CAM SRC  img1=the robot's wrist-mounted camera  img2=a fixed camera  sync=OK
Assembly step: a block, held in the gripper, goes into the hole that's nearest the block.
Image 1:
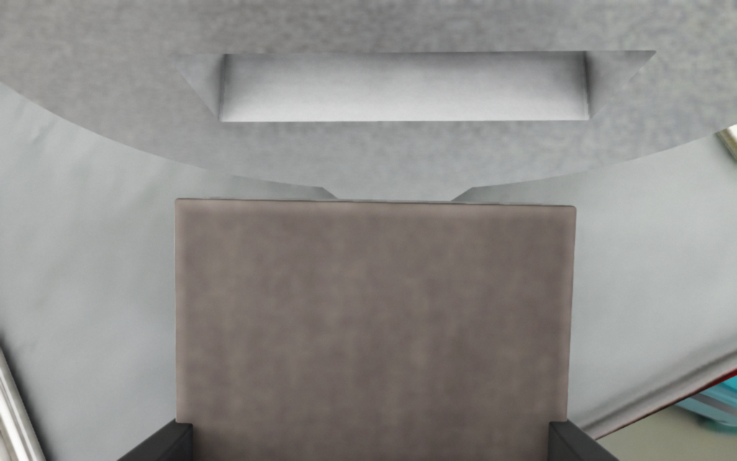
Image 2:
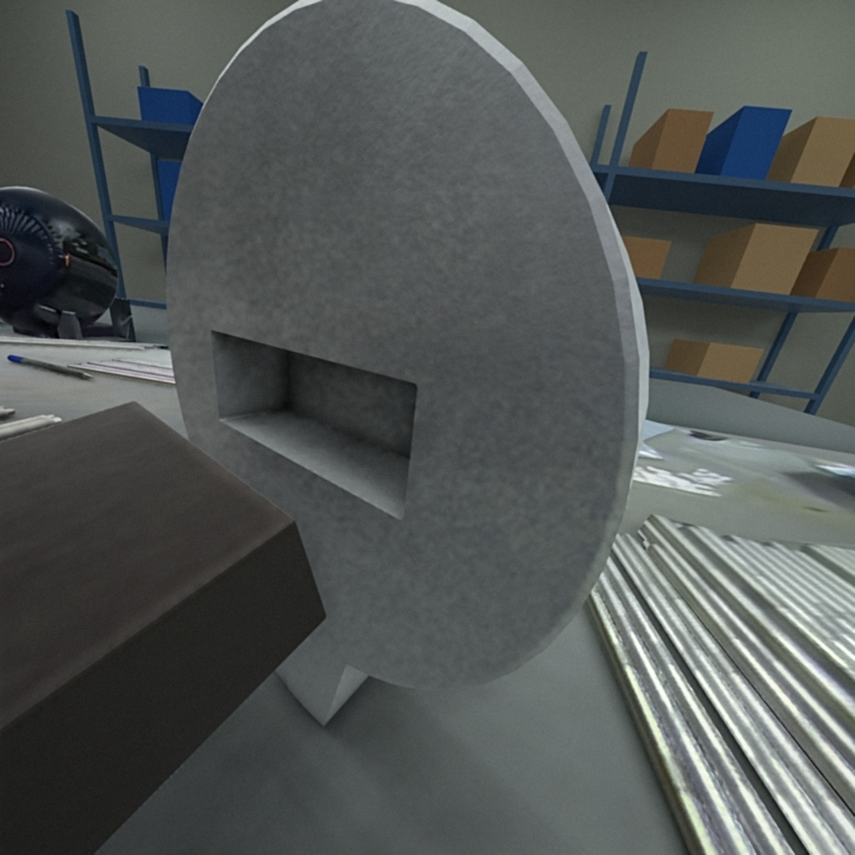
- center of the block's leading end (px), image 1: (374, 200)
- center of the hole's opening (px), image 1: (404, 91)
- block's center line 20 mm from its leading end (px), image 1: (372, 302)
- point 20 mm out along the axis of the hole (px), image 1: (405, 210)
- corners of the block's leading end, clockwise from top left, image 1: (172, 197), (217, 196), (535, 202), (578, 205)
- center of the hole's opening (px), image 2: (288, 407)
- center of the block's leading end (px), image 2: (216, 490)
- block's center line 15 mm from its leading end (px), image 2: (132, 535)
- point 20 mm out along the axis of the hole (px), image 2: (185, 425)
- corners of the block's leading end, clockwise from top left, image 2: (135, 399), (297, 518), (329, 617), (177, 476)
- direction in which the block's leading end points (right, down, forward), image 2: [0.60, -0.43, 0.68]
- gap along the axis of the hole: 14.3 mm
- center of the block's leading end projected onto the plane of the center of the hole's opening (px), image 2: (277, 470)
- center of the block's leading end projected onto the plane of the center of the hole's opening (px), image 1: (375, 130)

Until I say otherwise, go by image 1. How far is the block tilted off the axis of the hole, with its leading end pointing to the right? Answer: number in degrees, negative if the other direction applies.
1

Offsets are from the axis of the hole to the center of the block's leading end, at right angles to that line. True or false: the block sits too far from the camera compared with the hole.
True

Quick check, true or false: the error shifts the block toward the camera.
False

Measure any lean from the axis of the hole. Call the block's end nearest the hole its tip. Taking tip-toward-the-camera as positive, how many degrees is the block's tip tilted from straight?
14 degrees

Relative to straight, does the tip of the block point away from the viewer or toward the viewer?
toward

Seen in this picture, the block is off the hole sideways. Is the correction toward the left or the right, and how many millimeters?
Toward the right, 5.4 mm

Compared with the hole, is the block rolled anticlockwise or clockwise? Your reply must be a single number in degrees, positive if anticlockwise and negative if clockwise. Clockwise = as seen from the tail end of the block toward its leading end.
-1

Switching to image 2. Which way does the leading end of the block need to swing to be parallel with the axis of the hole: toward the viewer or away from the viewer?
away
